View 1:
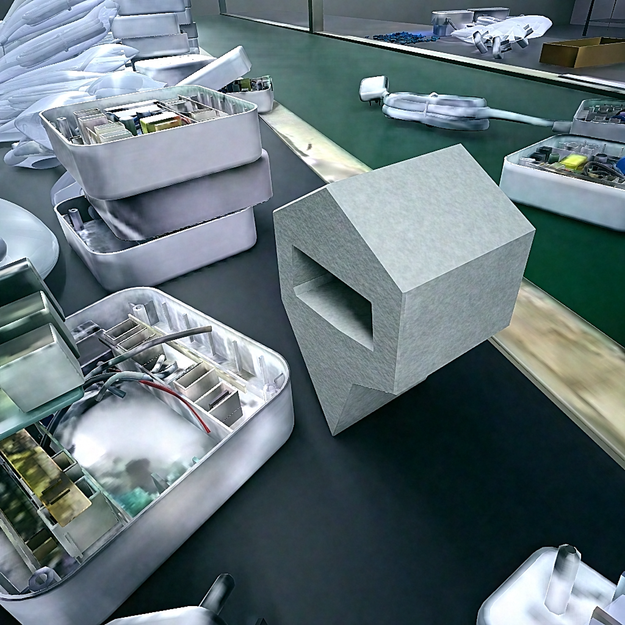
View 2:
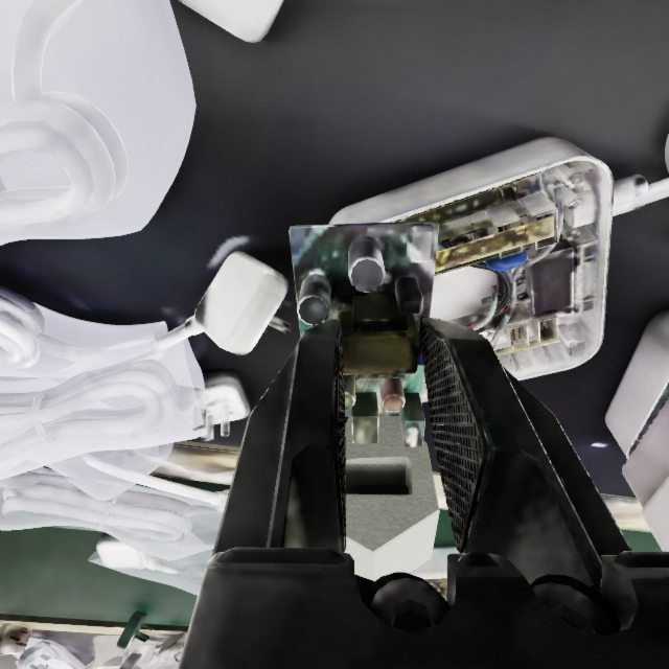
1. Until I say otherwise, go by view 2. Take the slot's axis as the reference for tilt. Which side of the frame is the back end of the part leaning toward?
Right
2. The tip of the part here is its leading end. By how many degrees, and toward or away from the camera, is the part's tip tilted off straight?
7 degrees, toward the camera.
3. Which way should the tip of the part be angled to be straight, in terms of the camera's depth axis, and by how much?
Away from the camera, 7°
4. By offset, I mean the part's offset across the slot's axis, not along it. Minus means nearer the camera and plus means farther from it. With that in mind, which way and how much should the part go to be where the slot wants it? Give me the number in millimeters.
+22 mm
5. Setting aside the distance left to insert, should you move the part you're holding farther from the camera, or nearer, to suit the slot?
Farther
